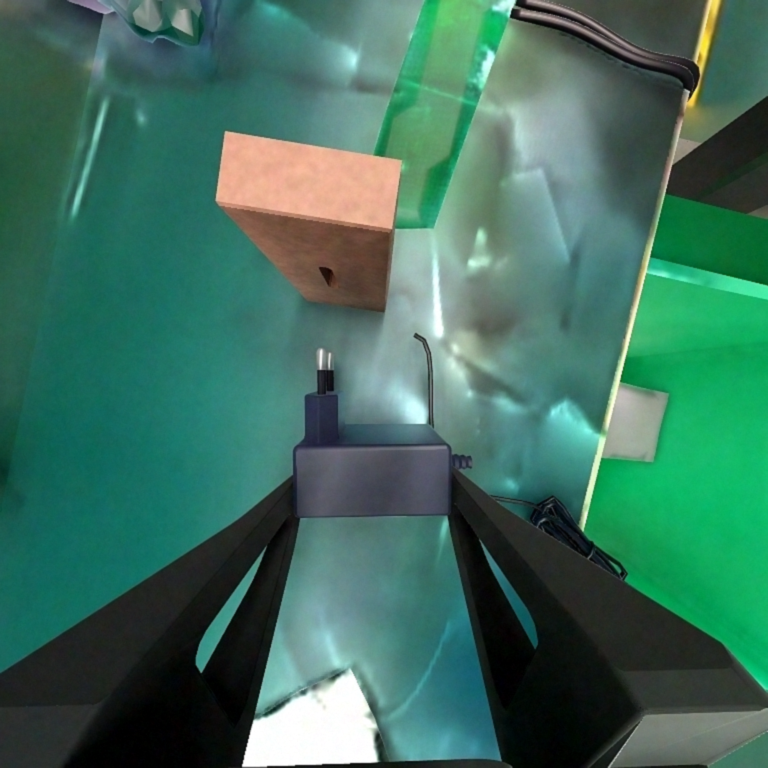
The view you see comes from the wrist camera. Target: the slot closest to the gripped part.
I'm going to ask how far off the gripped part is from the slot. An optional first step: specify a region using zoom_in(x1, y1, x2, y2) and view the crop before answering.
zoom_in(110, 250, 470, 610)
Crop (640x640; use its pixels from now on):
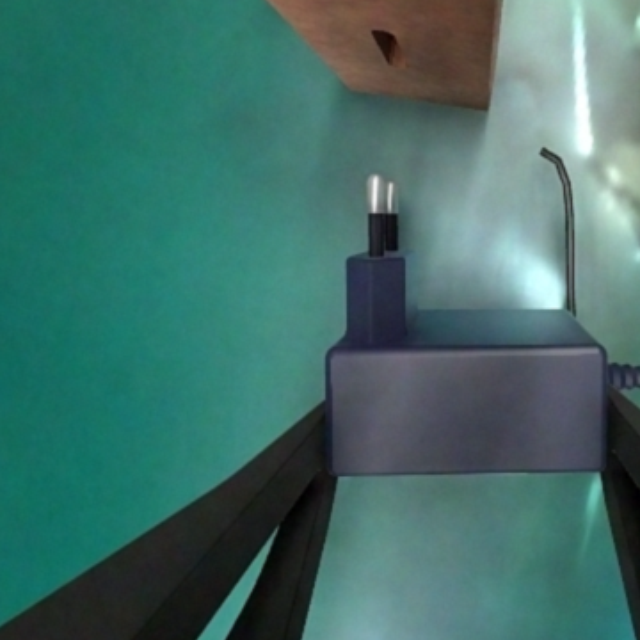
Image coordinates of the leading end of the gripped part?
(383, 177)
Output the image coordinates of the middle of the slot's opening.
(391, 51)
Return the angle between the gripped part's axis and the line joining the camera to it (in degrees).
85.2°
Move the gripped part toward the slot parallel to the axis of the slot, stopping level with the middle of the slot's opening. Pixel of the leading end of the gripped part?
(401, 56)
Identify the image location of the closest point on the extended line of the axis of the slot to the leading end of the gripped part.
(373, 175)
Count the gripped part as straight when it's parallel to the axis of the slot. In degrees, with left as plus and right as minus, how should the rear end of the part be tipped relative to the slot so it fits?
+8.7°
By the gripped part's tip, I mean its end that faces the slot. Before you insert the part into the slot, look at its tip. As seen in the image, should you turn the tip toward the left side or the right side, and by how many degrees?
The right side, 8.7 degrees
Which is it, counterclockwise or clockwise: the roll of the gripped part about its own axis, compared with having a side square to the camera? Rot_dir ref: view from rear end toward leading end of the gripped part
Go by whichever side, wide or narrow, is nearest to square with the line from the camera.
counterclockwise
